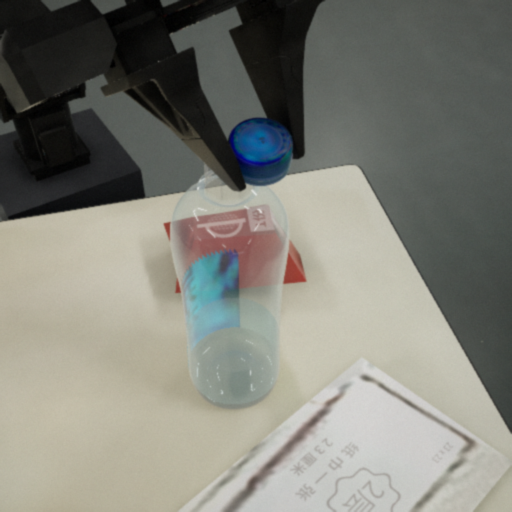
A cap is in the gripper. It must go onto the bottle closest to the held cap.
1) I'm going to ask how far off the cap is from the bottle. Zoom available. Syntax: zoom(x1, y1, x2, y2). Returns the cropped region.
zoom(170, 80, 340, 250)
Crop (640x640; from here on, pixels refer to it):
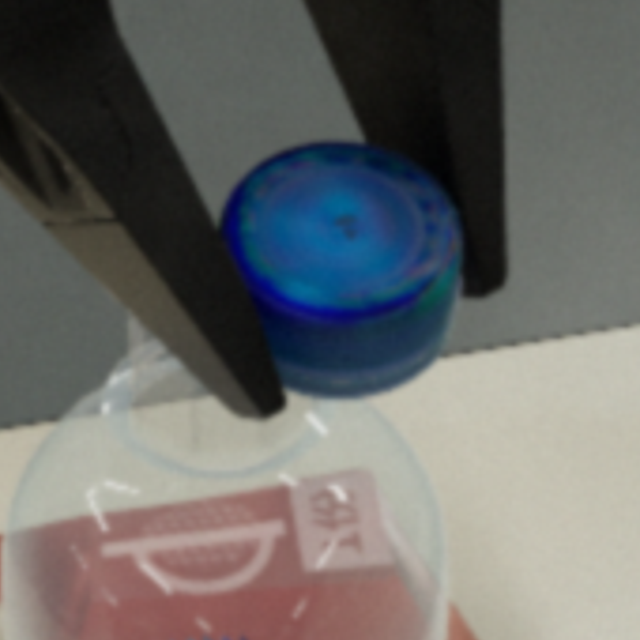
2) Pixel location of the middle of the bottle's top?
(222, 325)
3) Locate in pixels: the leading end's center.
(335, 305)
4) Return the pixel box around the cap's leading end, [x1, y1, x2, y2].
[215, 213, 455, 402]
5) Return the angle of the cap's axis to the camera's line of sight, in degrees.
40°
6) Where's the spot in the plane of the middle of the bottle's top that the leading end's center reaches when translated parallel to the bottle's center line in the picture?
(335, 341)
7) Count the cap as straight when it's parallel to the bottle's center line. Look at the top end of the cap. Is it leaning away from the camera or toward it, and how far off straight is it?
Toward the camera, 14 degrees
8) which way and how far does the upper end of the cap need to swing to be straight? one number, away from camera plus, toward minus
+14°
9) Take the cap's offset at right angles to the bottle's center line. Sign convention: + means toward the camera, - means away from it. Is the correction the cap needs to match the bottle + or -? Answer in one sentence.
The correction is -.
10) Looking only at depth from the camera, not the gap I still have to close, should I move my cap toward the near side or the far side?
Toward the far side.
